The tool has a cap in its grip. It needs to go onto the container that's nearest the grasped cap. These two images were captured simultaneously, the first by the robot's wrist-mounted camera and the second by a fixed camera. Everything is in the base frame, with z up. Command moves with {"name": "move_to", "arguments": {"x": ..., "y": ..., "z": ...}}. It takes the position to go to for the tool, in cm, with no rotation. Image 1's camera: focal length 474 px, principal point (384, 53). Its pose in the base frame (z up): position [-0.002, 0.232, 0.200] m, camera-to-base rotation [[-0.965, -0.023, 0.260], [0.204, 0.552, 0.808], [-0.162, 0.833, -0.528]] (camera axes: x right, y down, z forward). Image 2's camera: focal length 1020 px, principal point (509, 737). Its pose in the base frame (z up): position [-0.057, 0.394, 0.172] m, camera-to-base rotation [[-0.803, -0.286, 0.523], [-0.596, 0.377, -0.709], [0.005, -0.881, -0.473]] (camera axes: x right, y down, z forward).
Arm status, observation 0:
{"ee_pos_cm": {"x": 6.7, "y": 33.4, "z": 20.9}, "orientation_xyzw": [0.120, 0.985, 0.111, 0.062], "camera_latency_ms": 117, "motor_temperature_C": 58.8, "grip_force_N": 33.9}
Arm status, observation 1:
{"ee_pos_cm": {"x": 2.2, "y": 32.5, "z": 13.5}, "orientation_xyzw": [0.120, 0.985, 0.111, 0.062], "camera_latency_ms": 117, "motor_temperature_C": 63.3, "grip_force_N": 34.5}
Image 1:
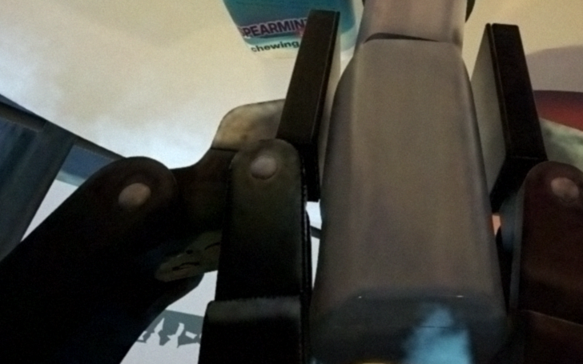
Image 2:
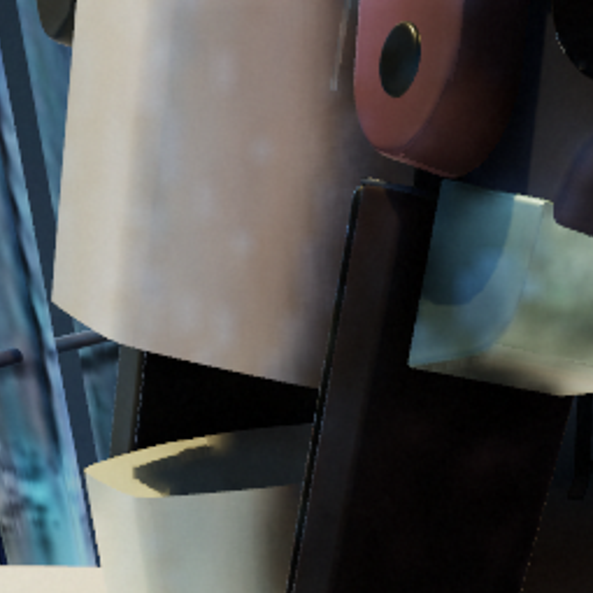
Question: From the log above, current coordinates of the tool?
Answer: {"x": 2.2, "y": 32.5, "z": 13.5}

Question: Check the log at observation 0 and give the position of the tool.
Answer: {"x": 6.7, "y": 33.4, "z": 20.9}
